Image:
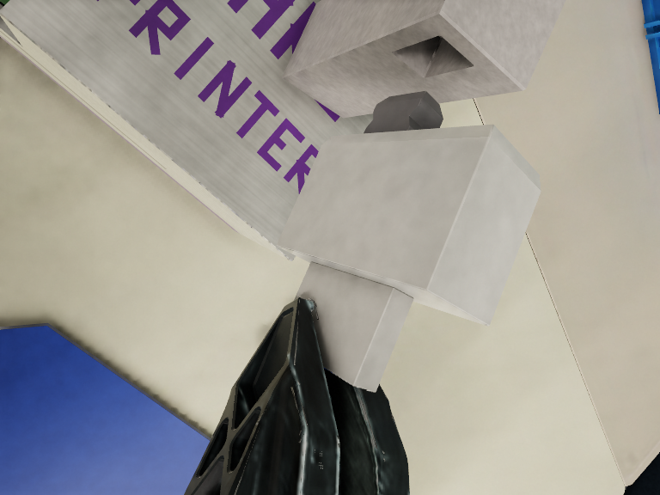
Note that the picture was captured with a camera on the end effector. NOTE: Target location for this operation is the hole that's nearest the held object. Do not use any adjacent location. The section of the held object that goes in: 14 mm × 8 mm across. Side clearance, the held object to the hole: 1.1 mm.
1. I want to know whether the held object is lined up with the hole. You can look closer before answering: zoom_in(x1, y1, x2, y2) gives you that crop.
zoom_in(170, 10, 560, 400)
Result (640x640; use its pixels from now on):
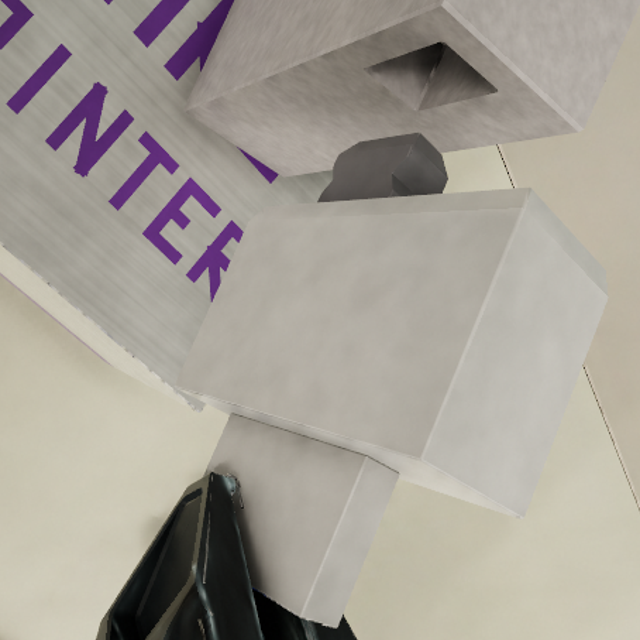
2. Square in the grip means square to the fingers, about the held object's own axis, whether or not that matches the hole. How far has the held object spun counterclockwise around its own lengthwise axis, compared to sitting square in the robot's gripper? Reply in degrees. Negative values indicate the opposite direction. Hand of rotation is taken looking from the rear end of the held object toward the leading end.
-7
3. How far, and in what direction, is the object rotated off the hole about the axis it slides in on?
8 degrees clockwise
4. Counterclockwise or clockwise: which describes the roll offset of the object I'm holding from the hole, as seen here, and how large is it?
Clockwise, 8°.
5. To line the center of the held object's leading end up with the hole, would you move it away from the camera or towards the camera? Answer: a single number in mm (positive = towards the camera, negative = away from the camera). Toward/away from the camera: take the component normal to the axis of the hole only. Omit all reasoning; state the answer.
5.8
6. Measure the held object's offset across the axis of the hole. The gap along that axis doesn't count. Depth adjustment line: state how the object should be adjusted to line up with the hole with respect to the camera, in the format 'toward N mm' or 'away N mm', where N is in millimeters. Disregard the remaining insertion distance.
toward 5.8 mm
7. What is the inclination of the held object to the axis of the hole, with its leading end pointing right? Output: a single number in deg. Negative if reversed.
-1
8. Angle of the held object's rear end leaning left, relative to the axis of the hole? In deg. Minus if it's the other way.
-1
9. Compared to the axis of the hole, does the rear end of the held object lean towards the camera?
yes
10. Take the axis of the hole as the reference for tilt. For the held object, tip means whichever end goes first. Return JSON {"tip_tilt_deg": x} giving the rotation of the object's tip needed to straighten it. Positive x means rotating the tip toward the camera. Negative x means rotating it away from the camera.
{"tip_tilt_deg": 5}
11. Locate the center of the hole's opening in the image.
(427, 79)
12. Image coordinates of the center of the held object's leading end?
(400, 147)
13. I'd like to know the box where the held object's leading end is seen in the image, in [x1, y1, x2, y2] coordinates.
[352, 126, 450, 165]
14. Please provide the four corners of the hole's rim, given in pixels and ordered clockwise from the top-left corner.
(362, 68), (442, 40), (500, 91), (415, 111)
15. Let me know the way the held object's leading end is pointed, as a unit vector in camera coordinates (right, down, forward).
[0.40, -0.91, 0.12]
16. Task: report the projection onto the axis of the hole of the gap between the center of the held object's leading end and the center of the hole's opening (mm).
6.9 mm
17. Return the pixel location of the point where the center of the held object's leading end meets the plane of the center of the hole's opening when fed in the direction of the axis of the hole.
(421, 100)
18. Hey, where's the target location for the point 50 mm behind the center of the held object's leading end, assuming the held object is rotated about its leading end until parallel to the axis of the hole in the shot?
(243, 490)
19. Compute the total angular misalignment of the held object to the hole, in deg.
5 degrees
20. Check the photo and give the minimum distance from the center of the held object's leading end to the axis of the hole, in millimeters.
5.8 mm
